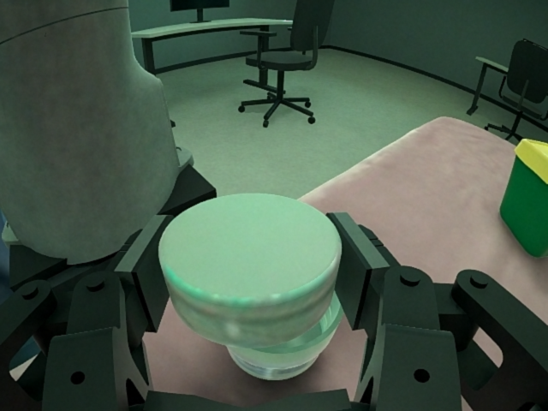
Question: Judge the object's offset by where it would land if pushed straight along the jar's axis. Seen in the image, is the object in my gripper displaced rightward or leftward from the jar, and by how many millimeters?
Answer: Leftward, 9.4 mm
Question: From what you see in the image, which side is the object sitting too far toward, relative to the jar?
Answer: The left
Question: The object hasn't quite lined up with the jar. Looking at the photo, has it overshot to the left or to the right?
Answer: It has overshot to the left.
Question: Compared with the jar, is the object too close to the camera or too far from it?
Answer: Too close
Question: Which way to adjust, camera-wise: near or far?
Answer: Far.
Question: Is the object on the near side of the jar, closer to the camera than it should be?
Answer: Yes
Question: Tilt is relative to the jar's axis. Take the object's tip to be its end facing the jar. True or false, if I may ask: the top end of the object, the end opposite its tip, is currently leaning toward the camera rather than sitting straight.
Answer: False
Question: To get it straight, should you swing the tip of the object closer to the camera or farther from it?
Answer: farther
